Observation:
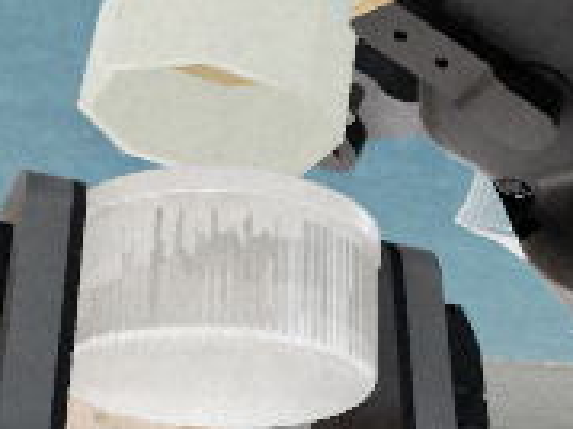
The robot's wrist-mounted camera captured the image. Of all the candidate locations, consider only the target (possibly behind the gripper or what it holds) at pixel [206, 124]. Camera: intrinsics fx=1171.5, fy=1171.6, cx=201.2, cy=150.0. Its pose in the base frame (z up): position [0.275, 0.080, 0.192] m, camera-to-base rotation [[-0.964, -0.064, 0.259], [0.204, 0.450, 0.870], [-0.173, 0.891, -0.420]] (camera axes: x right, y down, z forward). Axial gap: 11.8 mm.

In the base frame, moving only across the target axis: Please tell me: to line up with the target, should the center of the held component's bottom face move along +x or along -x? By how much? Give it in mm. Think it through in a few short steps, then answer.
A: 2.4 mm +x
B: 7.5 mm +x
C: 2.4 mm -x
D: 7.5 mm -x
Move right ≈ -3.8 mm, along [-0.96, 0.27, 0.00]
Move farther from the camera ≈ -4.5 mm, along [0.27, 0.96, 0.00]
x: -3.8 × -0.96 + -4.5 × 0.27 = 2.4 mm
=> A
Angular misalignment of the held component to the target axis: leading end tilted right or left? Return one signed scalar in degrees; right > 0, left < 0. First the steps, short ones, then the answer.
Leading end at (219, 237)
10 mm back along its center line: (215, 319)
If it were straight, that would be at (204, 319)
The difference has a component of 11.0 px right
At about 8.91 px/mm, that's 11.0 / 8.91 = 1.2 mm
Its tail end leans asin(1.2 / 10) = 7° that way, so its leading end points left
=> -7
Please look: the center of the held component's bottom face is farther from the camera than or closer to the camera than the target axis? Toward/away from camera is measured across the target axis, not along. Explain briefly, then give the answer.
Leading end at (219, 237), target at (206, 124)
Gap along the axis ≈ 11.8 mm
Pushed straight on, it lands at (235, 146)
Its miss has a component of 16.5 px farther from the camera
Scale that way ≈ 3.66 px/mm
Offset = 16.5 / 3.66 = 4.5 mm
=> Farther
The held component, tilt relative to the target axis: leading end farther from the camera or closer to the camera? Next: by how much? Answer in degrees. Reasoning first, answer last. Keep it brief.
If it were straight, the held component would be seen about 69° from end-on
It's seen about 66° from end-on
Its tail end leans 69 - 66 = 3° closer to the camera, so its leading end points farther from the camera
=> Farther, 3°
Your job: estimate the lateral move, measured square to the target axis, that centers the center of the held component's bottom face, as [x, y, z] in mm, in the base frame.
[2.5, -5.4, 0.0]
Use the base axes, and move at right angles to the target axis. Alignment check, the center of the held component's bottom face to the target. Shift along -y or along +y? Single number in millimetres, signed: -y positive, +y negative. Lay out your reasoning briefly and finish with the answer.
Move right ≈ -3.8 mm, along [-0.96, 0.27, 0.00]
Move farther from the camera ≈ -4.5 mm, along [0.27, 0.96, 0.00]
y: -3.8 × 0.27 + -4.5 × 0.96 = -5.3 mm
=> 5.3
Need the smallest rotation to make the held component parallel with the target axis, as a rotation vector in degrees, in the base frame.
[-1, 8, 0]
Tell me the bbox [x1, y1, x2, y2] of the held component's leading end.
[61, 164, 379, 294]
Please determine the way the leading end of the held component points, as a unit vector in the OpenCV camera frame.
[0.05, -0.88, 0.47]
